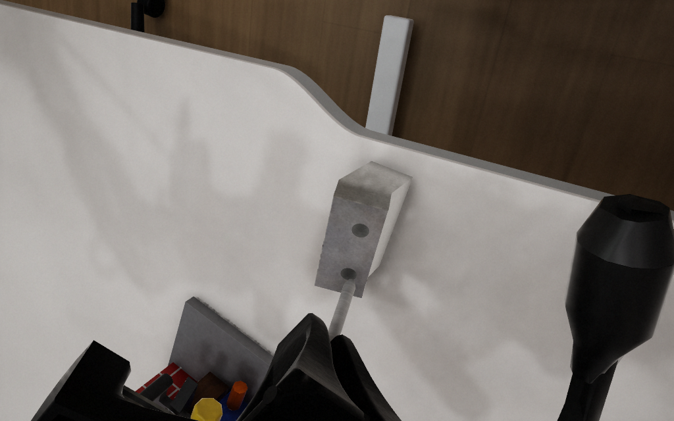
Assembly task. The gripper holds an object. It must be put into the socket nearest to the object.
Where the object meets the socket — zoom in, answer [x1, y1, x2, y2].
[300, 250, 400, 350]
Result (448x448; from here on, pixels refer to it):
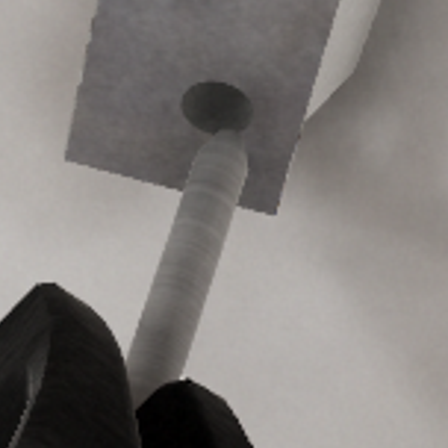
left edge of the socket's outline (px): (181, 99)
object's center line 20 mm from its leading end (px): (183, 279)
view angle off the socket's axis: 44.1°
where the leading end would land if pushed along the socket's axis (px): (236, 113)
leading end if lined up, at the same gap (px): (211, 130)
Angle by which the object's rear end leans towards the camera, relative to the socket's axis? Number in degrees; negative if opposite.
-7.8
